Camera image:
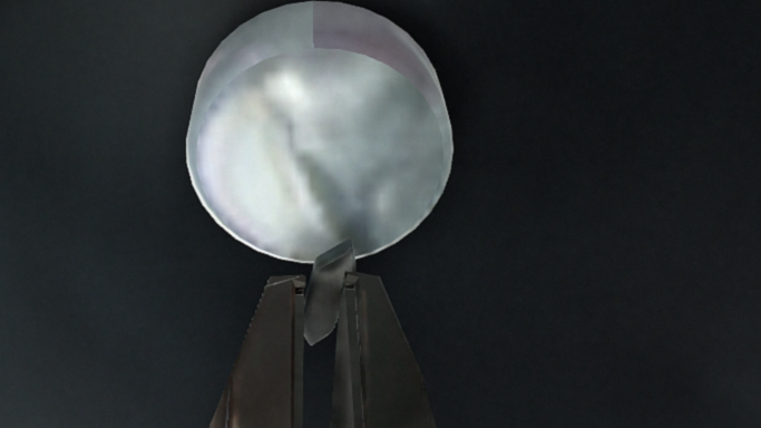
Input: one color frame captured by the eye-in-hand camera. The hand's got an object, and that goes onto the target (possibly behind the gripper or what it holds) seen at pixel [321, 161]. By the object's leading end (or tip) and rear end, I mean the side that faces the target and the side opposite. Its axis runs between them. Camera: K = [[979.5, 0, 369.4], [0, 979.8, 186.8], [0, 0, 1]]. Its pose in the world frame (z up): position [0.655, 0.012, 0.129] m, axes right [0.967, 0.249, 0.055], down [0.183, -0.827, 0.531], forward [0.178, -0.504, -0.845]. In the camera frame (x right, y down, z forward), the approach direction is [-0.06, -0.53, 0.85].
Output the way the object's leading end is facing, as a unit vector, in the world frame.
[-0.02, 0.07, -1.00]
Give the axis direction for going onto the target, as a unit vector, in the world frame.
[0.00, 0.00, -1.00]
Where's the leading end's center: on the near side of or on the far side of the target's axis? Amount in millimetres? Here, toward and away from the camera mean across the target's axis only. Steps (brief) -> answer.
Leading end at (327, 288), target at (321, 161)
Gap along the axis ≈ 6.0 mm
Pushed straight on, it lands at (326, 263)
Its miss has a component of 101.2 px to the far side
Scale that way ≈ 5.91 px/mm
Offset = 101.2 / 5.91 = 17.1 mm
Answer: far side, 17.1 mm
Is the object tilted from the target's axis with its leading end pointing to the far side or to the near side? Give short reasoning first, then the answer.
If it were straight, the object would be seen about 38° from end-on
It's seen about 42° from end-on
Its rear end leans 42 - 38 = 4° to the far side, so its leading end points to the near side
Answer: near side
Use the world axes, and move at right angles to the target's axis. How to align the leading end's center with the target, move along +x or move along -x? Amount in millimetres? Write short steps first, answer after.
Move right ≈ -0.4 mm, along [0.97, 0.25, 0.00]
Move to the far side ≈ -17.1 mm, along [0.25, -0.97, 0.00]
x: -0.4 × 0.97 + -17.1 × 0.25 = -4.7 mm
Answer: -x, 4.7 mm
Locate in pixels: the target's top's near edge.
(317, 40)
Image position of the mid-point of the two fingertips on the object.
(331, 276)
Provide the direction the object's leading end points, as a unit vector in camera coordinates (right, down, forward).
[-0.06, -0.59, 0.81]
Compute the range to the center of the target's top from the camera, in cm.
13.4 cm
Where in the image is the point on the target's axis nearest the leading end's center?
(321, 185)
